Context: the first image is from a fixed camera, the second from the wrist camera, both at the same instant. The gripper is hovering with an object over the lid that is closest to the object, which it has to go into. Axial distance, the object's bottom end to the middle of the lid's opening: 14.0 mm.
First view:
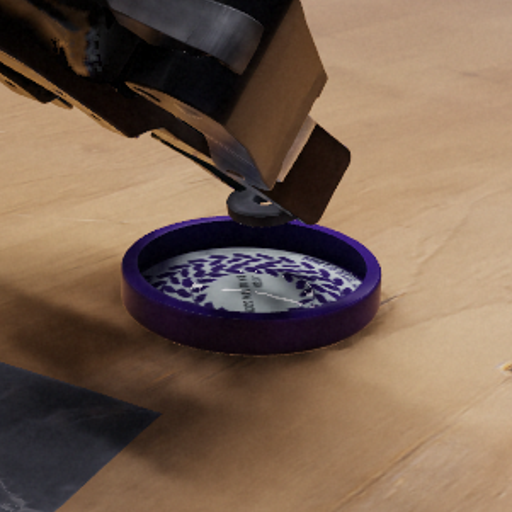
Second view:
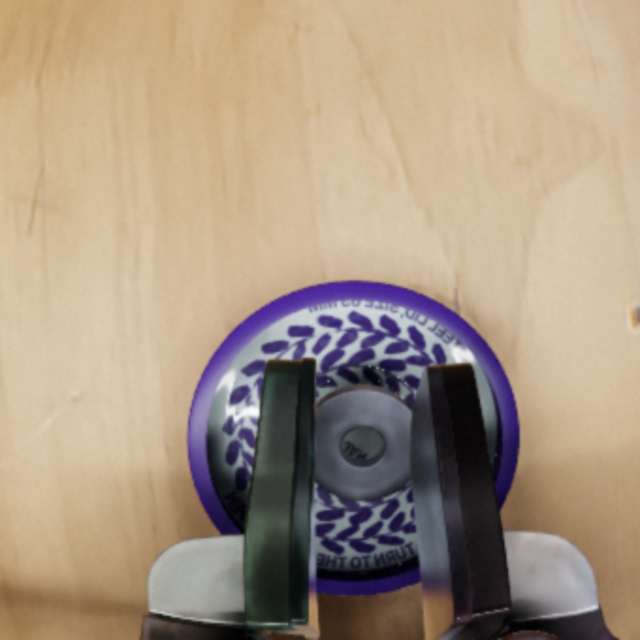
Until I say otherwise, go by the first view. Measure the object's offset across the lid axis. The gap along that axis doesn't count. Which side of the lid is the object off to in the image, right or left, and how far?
Right, 3.0 mm
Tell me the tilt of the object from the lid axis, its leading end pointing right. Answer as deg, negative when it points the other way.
+7.8
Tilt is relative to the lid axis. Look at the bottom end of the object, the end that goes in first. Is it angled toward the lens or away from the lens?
away
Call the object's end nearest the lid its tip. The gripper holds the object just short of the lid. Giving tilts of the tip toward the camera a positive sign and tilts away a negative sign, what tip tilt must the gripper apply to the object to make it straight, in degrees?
+5.1°
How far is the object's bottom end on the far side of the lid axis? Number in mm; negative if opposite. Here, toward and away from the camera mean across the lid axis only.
+3.5
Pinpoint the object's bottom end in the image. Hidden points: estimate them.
(267, 208)
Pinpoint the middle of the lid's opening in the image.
(254, 263)
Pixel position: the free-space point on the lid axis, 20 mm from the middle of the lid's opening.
(256, 190)
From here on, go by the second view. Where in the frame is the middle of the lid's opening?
(356, 448)
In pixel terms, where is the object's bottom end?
(361, 441)
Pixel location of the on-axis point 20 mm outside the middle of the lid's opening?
(367, 476)
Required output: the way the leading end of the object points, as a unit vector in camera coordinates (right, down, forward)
[-0.09, 0.07, 0.99]
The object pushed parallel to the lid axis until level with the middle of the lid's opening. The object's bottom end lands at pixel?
(354, 425)
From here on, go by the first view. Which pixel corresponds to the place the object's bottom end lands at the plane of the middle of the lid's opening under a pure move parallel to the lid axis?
(266, 258)
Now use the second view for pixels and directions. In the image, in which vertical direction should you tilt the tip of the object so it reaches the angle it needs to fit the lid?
Down
